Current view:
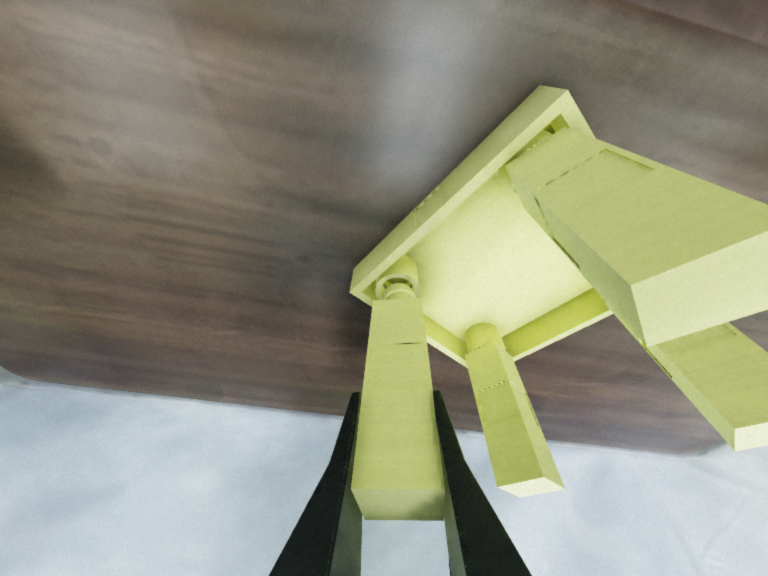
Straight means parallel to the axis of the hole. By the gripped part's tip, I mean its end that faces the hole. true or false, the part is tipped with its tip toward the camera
false
